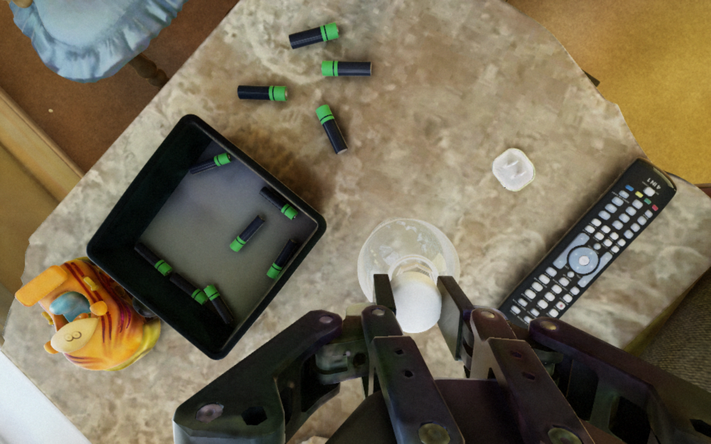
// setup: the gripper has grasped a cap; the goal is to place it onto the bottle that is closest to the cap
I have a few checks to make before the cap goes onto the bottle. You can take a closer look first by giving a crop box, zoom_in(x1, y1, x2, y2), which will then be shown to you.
zoom_in(350, 250, 470, 370)
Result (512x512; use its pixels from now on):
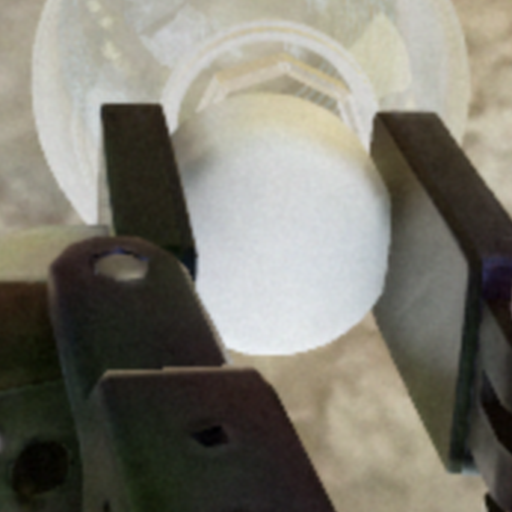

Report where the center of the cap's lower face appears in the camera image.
(260, 205)

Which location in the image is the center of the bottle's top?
(280, 155)

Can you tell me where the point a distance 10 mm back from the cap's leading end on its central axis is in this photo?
(275, 244)

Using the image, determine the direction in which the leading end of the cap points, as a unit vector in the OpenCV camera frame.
[-0.01, -0.20, 0.98]

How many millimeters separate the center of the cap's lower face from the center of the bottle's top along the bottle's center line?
Hard to tell from nearly end-on: probably 0 to 14 mm. A side view would help.

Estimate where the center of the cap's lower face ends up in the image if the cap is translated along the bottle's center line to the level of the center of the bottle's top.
(256, 193)

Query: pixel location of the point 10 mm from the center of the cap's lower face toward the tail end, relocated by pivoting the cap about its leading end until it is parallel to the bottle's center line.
(267, 228)

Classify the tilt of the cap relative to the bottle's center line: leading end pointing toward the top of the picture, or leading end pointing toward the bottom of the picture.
up

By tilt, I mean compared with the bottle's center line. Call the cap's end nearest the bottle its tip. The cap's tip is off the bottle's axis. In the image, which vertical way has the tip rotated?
Up

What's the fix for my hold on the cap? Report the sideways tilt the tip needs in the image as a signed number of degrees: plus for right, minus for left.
5°

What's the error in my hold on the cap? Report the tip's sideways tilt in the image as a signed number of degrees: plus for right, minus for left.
-5°

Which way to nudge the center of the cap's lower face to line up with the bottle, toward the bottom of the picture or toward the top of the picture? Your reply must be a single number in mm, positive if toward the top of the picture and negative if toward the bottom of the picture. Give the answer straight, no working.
4.6
